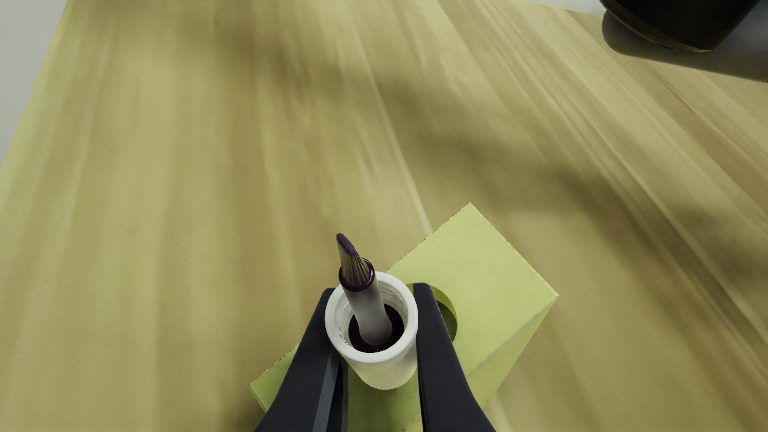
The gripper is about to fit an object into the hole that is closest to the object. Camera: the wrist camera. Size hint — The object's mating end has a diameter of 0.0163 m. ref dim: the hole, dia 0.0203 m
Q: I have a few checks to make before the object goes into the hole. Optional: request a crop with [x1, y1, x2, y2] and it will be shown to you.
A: [280, 202, 510, 432]
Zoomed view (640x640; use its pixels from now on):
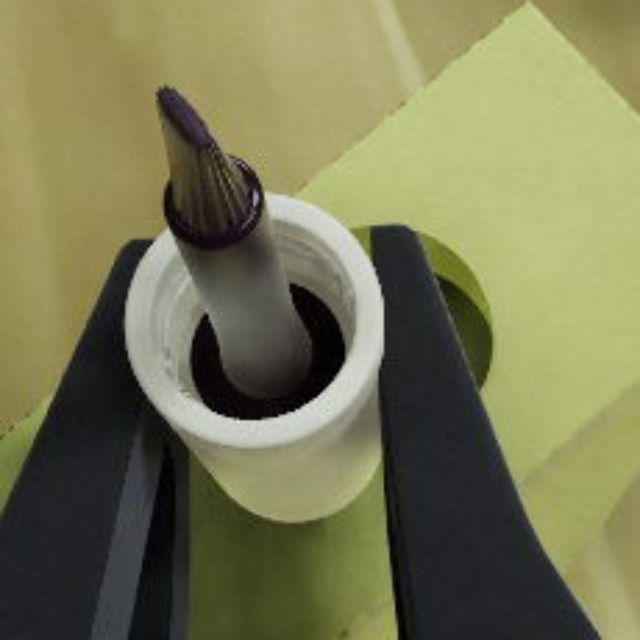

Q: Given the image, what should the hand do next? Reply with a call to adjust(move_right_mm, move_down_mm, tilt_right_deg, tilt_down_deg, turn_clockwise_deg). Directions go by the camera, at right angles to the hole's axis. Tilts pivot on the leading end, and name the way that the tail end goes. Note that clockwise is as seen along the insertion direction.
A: adjust(7.3, -8.3, -4, 4, 0)
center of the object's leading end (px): (294, 429)
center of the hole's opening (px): (379, 336)
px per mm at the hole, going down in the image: 11.2

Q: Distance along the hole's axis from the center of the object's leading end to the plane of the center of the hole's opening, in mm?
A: Hard to tell when looking along the axis: about 0 to 7 mm. A look from the side would settle it.
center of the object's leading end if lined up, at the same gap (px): (376, 331)
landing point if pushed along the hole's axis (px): (298, 432)
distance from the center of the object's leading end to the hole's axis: 11.1 mm
